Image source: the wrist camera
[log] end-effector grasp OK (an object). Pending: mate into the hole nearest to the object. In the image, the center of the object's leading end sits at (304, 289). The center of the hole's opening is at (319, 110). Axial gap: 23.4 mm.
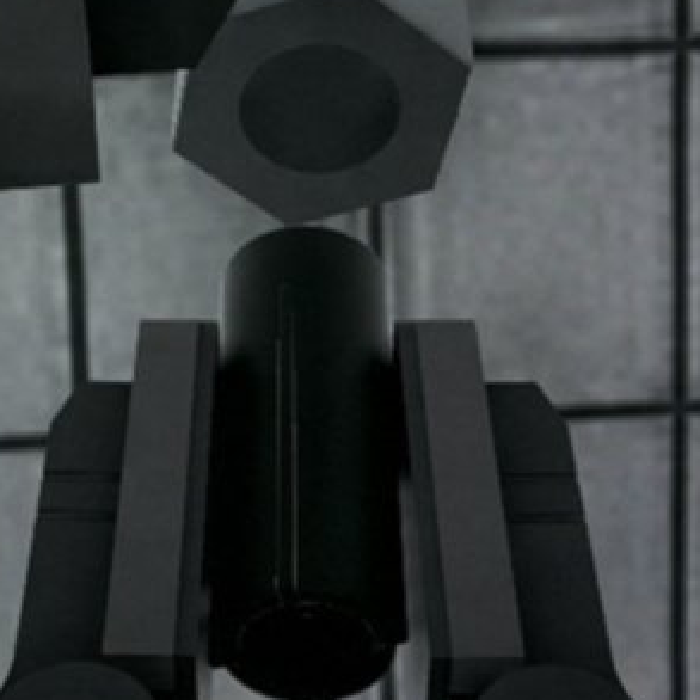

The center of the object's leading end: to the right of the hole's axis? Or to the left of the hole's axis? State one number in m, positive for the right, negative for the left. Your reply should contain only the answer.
-0.0018

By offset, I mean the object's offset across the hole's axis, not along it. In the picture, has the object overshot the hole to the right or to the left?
It has overshot to the left.

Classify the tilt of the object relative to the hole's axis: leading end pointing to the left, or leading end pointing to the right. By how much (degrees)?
0 degrees

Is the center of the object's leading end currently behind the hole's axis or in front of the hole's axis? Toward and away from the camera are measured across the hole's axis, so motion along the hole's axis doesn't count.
Behind

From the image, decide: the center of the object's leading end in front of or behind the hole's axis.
Behind

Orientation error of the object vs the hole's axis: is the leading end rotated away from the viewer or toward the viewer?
Away

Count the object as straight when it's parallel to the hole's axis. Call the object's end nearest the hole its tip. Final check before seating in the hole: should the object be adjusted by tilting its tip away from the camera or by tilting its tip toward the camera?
It should be adjusted by tilting its tip 2° toward the camera.

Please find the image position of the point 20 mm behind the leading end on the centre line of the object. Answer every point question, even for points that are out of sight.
(305, 444)

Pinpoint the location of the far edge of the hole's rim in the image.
(320, 173)

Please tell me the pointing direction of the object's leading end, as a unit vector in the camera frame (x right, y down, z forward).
[0.04, -0.60, 0.80]

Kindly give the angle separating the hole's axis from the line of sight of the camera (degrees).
37 degrees

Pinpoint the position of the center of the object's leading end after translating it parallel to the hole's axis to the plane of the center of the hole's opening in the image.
(302, 135)

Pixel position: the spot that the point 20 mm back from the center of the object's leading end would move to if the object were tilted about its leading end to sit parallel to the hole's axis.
(306, 448)
